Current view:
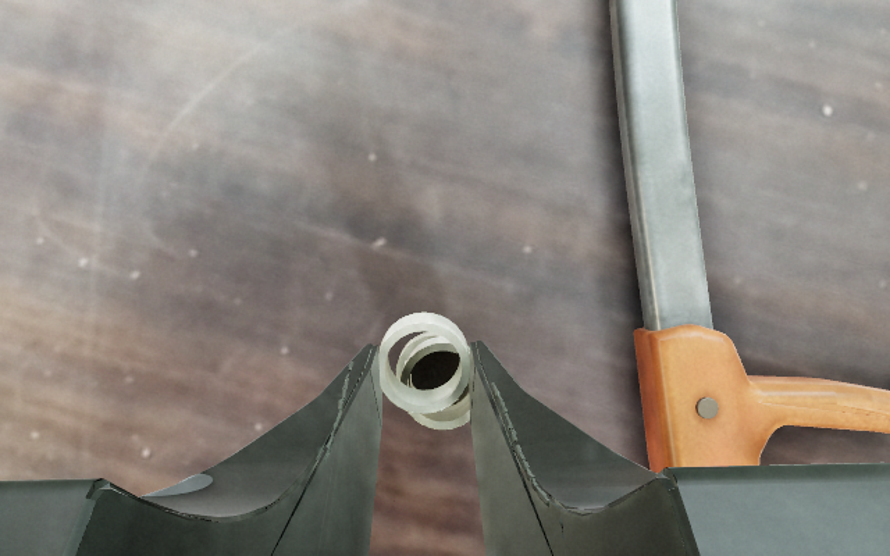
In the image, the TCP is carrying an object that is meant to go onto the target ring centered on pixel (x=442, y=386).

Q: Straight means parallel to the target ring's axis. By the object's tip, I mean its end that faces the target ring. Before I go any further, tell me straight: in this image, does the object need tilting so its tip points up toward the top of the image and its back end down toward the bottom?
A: No
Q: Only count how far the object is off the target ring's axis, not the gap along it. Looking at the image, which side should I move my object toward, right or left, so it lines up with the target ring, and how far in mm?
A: Right, 5 mm
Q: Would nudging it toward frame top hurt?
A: Yes
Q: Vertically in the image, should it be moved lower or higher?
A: Lower
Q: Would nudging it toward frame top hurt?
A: Yes
